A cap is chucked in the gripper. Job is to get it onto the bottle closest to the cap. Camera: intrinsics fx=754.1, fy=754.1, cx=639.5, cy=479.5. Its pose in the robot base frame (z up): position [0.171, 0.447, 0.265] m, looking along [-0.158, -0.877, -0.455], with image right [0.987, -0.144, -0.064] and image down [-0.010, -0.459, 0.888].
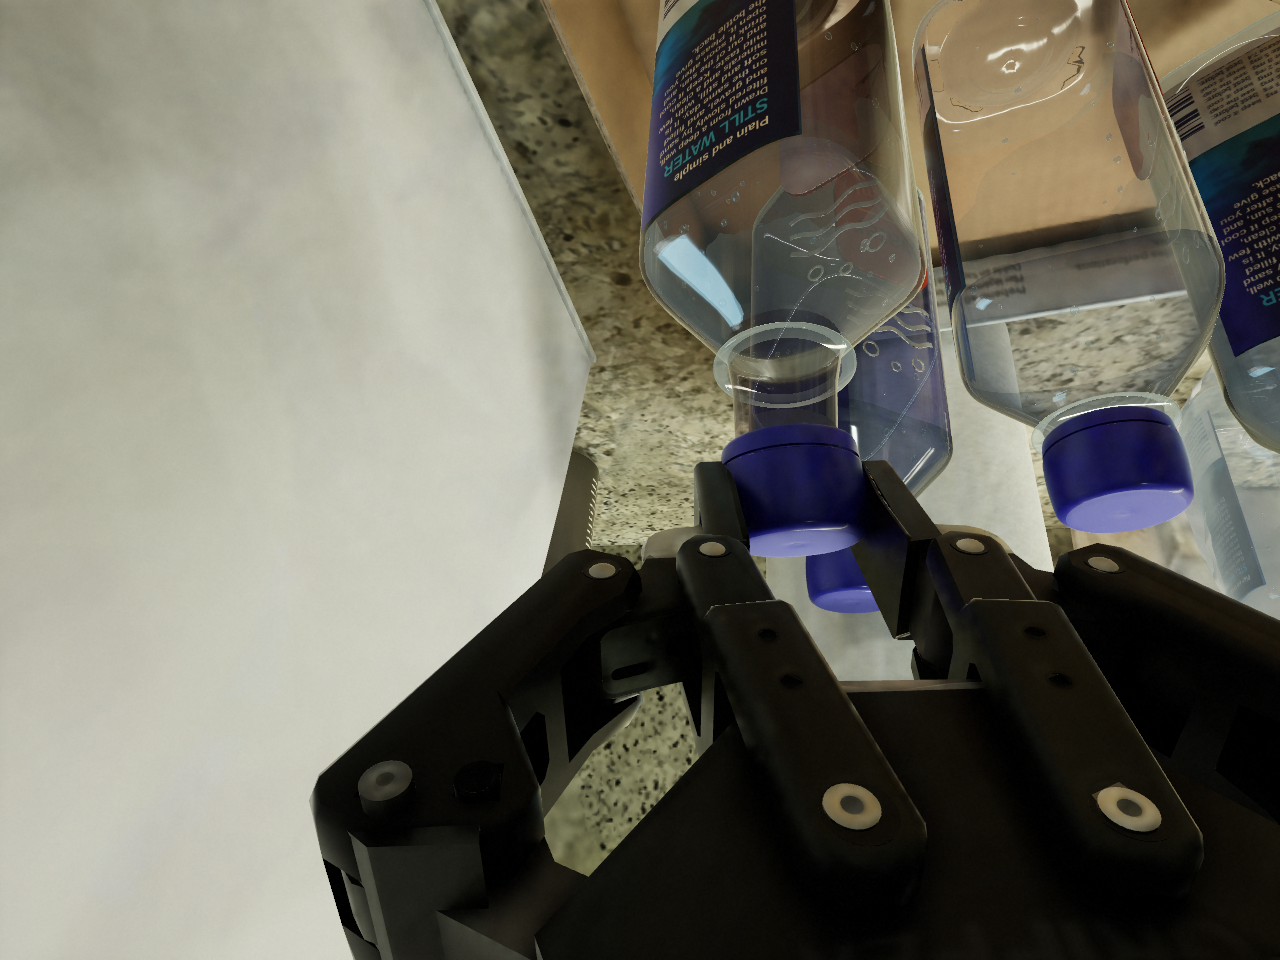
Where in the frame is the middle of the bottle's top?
(785, 436)
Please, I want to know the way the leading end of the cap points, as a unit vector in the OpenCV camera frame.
[-0.02, -0.95, 0.31]
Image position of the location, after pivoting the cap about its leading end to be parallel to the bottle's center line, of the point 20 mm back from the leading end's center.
(789, 531)
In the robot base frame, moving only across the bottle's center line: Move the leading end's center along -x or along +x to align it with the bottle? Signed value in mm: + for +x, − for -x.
0
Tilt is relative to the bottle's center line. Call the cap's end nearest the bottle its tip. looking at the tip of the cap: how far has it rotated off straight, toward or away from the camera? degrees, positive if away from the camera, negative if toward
-9.9°
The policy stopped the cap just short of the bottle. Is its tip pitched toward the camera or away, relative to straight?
Its tip is pitched toward the camera.
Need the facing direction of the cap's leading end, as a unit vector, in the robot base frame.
[-0.06, 0.17, -0.98]
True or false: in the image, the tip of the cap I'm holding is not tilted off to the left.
False
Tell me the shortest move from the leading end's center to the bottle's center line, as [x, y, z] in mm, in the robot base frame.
[-0.2, -2.7, 0.0]
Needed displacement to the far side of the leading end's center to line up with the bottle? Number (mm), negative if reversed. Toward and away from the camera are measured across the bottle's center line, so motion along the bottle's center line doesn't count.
3
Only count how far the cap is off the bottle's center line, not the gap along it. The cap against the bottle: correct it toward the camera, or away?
away
